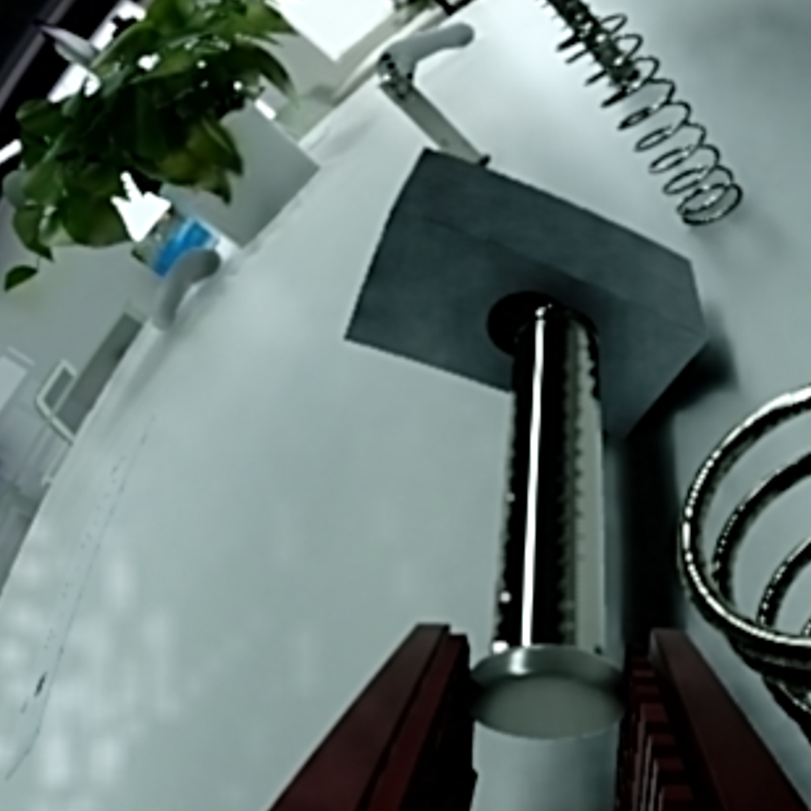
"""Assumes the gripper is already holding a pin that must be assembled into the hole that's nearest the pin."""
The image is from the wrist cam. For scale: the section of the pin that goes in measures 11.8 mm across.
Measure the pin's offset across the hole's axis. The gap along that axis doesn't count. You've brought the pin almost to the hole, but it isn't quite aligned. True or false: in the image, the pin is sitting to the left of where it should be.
False

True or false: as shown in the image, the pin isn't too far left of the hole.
True

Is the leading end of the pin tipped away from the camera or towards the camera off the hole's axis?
towards

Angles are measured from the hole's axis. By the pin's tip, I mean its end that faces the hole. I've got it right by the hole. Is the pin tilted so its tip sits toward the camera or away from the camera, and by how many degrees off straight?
Tip toward the camera, 2°

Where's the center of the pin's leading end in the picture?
(556, 336)

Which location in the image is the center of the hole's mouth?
(528, 326)

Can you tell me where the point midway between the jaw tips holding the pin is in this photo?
(548, 721)

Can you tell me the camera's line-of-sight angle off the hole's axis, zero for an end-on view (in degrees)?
34

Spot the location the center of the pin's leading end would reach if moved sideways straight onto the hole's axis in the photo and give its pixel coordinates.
(527, 335)

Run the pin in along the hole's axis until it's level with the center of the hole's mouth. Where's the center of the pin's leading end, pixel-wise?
(557, 327)

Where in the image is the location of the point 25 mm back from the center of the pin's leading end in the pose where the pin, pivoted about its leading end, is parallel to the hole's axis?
(550, 449)
